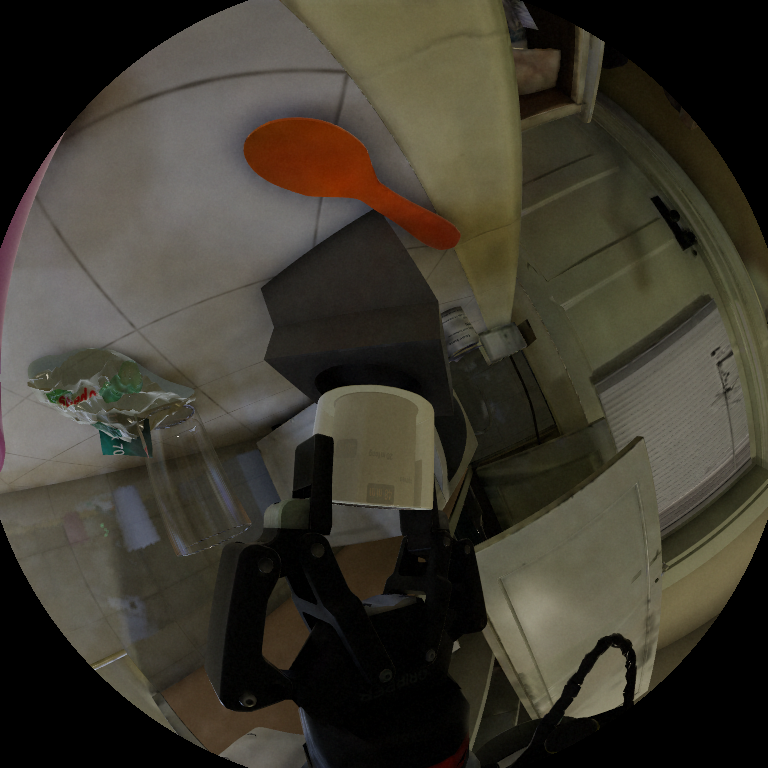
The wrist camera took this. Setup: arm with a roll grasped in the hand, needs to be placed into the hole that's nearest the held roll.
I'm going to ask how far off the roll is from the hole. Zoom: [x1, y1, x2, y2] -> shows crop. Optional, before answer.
[240, 330, 510, 600]
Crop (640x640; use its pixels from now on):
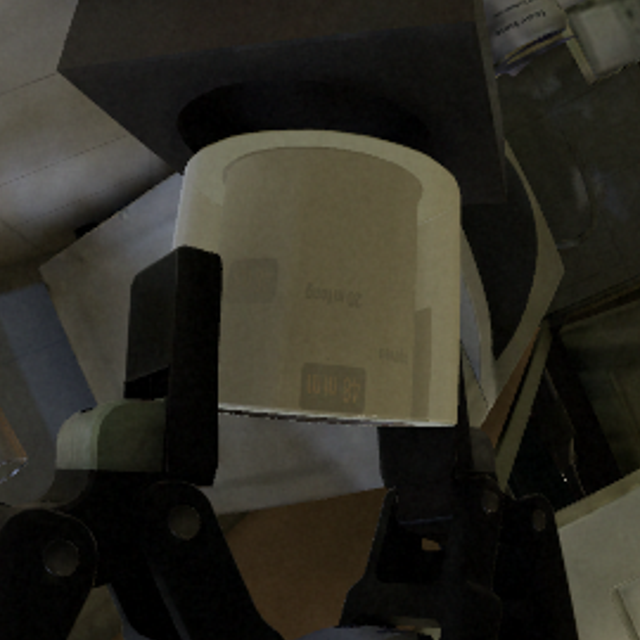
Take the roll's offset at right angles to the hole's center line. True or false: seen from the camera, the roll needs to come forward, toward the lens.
False
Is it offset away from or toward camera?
Toward
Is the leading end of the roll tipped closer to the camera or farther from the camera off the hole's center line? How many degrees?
Farther, 0.5°
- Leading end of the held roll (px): (322, 189)
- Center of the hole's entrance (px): (305, 144)
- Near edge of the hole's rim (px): (309, 79)
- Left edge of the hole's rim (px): (178, 132)
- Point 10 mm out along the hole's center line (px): (301, 185)
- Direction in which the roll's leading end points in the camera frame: [0.06, -0.89, 0.45]
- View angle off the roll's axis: 68.8°
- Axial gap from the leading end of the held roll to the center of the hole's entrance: 13.4 mm
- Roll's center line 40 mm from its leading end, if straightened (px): (306, 379)
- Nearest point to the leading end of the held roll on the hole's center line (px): (299, 199)
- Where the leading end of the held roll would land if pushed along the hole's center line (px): (327, 132)
